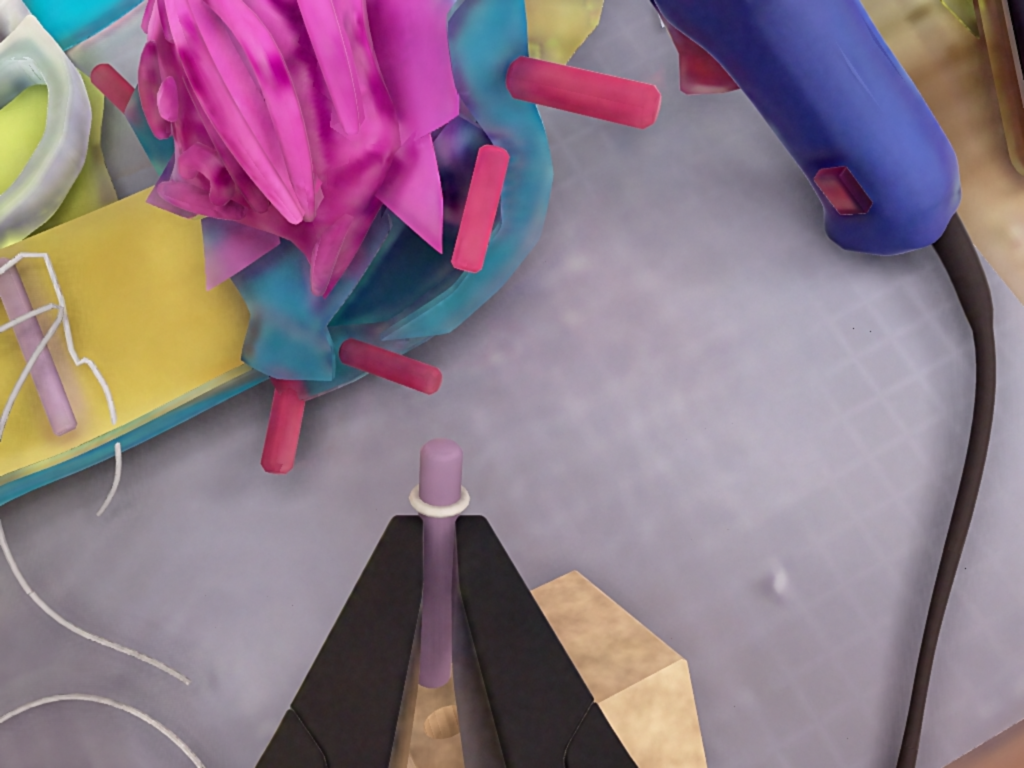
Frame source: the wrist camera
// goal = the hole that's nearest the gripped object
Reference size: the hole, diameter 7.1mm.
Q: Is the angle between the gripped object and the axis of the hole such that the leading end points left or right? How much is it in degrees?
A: 14° left
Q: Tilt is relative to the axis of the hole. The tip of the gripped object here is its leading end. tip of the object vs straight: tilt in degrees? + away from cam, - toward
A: +12°
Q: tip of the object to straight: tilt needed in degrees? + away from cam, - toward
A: -12°
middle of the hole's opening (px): (446, 721)
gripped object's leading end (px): (432, 678)
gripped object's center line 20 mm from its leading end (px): (436, 570)
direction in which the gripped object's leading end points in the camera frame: [-0.07, 0.89, 0.44]
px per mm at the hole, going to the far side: 4.3
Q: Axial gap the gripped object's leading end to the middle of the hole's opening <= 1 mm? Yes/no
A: no
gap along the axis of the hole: 0.0084 m
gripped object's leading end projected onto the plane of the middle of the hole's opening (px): (445, 723)
